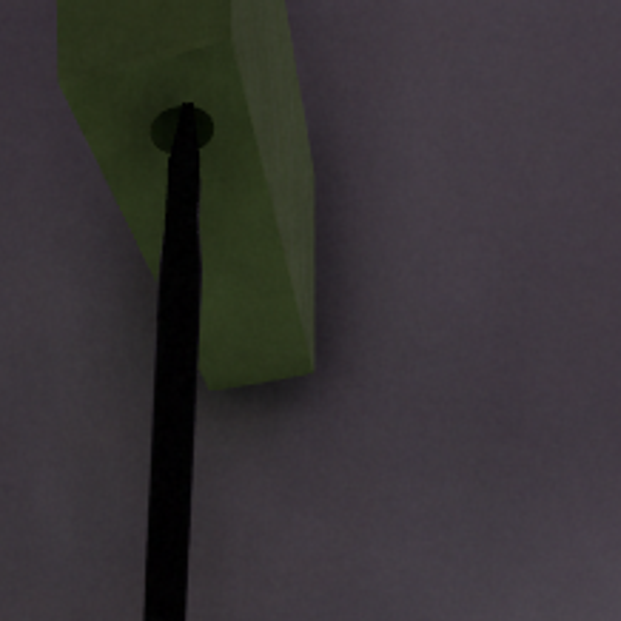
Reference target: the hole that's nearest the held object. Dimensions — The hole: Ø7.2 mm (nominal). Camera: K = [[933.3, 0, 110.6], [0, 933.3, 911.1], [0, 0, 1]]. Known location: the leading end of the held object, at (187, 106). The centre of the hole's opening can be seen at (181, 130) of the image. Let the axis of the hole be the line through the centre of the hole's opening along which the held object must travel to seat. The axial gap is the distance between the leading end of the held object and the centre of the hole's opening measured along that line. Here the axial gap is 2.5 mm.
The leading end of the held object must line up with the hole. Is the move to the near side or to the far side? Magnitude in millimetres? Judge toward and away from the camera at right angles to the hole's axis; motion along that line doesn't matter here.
Far side, 6.8 mm

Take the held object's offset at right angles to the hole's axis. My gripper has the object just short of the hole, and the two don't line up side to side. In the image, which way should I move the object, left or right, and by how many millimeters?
Left, 0.7 mm

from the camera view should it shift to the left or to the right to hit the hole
to the left

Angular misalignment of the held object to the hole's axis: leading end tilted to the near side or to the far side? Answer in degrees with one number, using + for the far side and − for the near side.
1.7

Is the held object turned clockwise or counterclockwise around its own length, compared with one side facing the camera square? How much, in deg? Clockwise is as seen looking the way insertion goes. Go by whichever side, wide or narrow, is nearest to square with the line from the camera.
Counterclockwise, 4.8°

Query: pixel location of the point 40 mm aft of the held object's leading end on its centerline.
(170, 500)

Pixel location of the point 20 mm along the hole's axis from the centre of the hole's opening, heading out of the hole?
(183, 319)

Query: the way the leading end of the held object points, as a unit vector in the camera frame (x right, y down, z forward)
[0.04, -1.00, -0.05]

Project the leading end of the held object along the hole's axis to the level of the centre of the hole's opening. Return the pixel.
(187, 80)

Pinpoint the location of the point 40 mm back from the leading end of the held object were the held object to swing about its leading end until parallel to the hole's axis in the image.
(191, 504)

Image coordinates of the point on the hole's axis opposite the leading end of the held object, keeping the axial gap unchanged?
(182, 155)

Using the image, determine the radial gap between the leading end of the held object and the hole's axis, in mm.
6.9 mm
